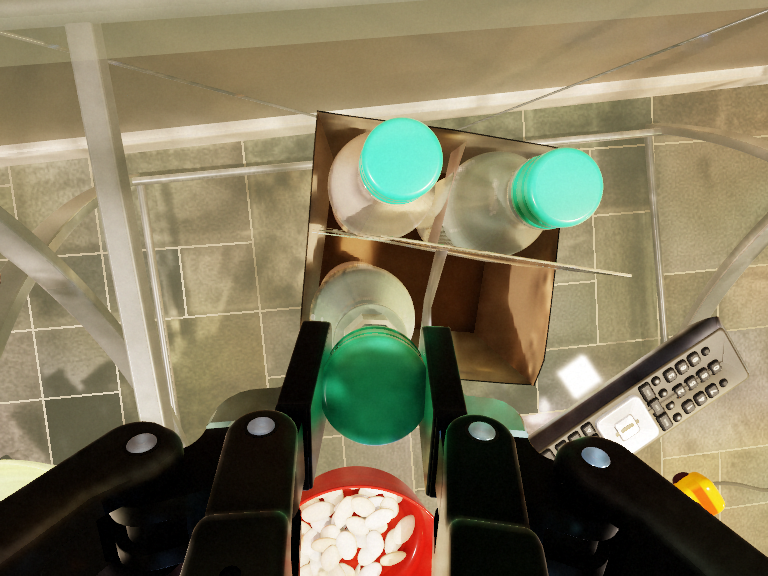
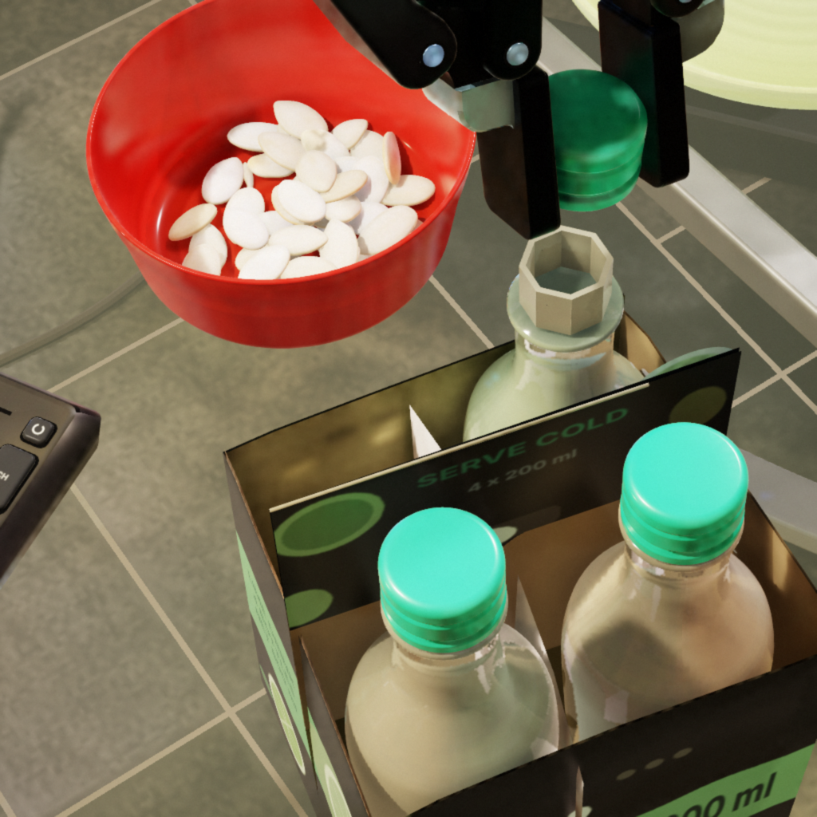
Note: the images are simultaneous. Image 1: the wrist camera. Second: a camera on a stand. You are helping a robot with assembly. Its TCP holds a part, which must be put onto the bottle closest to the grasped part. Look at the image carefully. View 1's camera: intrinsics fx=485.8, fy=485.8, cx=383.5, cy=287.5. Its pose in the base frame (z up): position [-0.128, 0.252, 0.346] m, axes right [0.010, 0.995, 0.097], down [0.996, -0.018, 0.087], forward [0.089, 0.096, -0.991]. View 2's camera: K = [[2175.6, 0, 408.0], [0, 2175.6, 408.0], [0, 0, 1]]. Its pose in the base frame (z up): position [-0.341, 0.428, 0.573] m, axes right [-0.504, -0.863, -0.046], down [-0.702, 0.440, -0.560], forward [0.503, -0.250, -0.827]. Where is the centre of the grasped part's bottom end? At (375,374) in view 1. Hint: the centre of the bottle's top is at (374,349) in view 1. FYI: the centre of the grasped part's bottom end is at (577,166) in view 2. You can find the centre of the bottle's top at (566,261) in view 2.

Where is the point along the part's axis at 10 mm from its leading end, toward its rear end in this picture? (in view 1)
(375,384)
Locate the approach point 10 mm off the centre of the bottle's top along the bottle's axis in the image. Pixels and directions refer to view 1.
(376,356)
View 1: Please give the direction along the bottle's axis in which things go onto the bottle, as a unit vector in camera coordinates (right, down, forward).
[-0.10, -0.09, 0.99]
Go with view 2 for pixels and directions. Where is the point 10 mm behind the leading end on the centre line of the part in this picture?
(582,133)
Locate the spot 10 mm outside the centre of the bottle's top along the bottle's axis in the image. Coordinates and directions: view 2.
(566,233)
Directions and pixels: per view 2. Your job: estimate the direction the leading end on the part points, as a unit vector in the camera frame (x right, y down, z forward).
[-0.03, 0.58, 0.81]
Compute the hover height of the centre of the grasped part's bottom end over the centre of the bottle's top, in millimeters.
31.5 mm
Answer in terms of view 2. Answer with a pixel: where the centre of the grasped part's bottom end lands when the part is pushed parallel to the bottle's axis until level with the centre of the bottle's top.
(575,258)
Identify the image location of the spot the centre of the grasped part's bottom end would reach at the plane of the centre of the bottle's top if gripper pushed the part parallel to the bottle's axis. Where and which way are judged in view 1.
(367,348)
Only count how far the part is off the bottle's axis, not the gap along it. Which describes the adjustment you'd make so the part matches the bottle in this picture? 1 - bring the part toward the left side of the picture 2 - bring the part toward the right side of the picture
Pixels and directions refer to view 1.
2
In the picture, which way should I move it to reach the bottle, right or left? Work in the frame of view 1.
right
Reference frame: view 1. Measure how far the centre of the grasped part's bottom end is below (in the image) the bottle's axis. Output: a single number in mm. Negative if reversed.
-0.3
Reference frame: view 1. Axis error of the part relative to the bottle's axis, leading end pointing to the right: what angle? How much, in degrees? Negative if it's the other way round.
5
